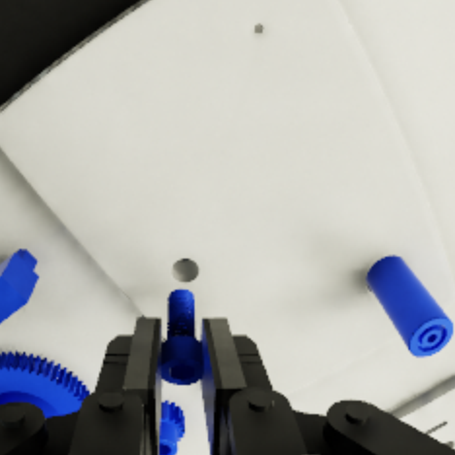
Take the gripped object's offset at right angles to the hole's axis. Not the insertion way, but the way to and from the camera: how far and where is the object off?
3.1 mm too far from the camera
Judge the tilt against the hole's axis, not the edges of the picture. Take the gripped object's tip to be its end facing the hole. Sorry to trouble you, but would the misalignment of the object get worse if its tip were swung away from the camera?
No
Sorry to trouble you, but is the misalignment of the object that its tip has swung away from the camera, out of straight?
No
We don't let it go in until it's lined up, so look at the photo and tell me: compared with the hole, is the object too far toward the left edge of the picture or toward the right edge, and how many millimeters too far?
Toward the left edge, 1.6 mm
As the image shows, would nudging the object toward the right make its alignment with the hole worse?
No
